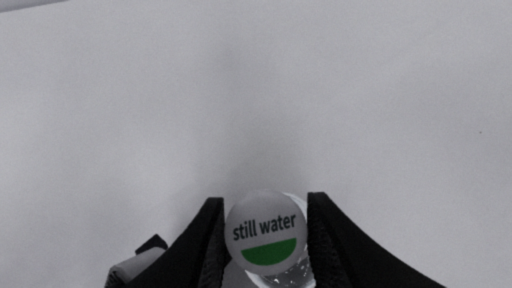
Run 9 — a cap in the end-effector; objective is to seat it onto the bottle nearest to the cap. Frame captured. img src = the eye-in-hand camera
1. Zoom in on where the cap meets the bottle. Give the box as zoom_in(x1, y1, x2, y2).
zoom_in(190, 128, 350, 288)
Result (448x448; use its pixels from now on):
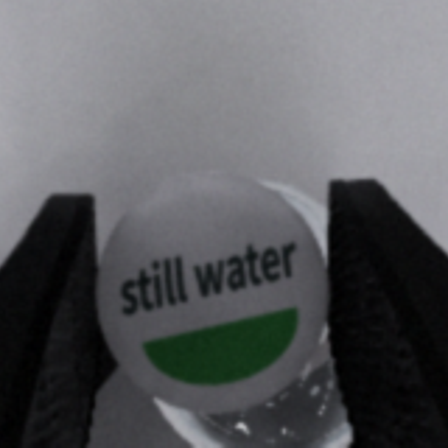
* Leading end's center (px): (210, 281)
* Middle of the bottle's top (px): (258, 260)
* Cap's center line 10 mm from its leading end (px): (212, 289)

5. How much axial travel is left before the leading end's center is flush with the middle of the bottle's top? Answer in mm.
Can't tell exactly when looking along the axis: roughly 0 to 10 mm. A side view would settle it.
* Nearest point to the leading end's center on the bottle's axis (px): (257, 252)
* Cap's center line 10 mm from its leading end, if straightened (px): (204, 268)
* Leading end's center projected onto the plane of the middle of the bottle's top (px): (212, 288)

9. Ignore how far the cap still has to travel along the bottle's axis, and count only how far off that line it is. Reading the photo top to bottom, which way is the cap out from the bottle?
Toward the bottom

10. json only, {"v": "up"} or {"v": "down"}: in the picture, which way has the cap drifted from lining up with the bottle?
{"v": "down"}

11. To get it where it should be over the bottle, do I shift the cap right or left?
right

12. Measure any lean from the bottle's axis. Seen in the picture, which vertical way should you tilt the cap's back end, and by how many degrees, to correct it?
Up, 15.7°

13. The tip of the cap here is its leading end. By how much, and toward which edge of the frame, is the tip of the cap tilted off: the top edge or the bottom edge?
15.7° toward the top edge

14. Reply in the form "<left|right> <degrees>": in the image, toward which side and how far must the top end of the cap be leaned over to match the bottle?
left 5.4
